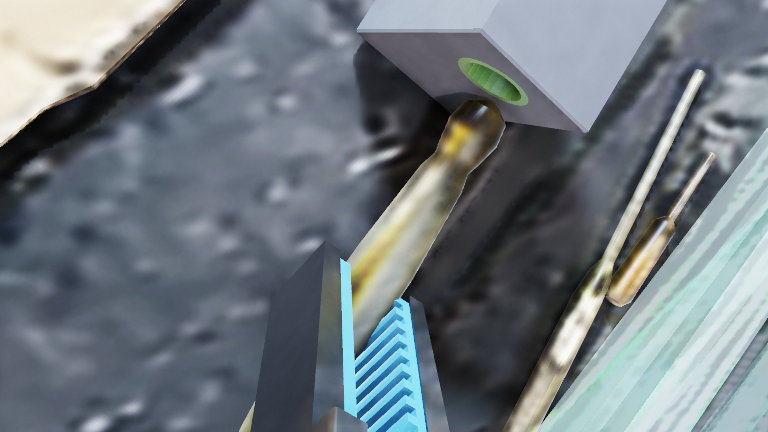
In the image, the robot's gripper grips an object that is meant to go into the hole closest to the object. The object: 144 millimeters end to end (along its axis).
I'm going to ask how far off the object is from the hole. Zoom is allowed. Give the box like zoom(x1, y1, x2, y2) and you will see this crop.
zoom(350, 50, 610, 310)
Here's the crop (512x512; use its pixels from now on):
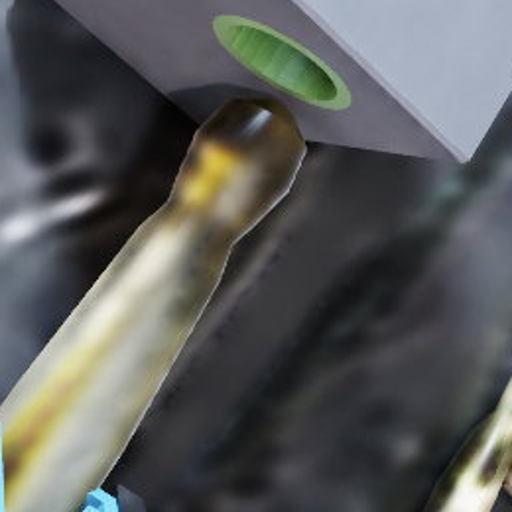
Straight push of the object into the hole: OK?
Not yet. Tilt the object's back end 3 degrees to the right, pivoting on its leading end. Shift the object 0.002 m to the left and 0.010 m nearer to the camera. Then guide it straight in.
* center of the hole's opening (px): (281,63)
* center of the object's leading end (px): (278,110)
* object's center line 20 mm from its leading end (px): (166,272)
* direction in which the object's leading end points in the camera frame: [0.57, -0.82, 0.10]
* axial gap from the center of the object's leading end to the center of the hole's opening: 0.001 m
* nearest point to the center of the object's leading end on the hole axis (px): (274,73)
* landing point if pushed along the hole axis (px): (284,100)
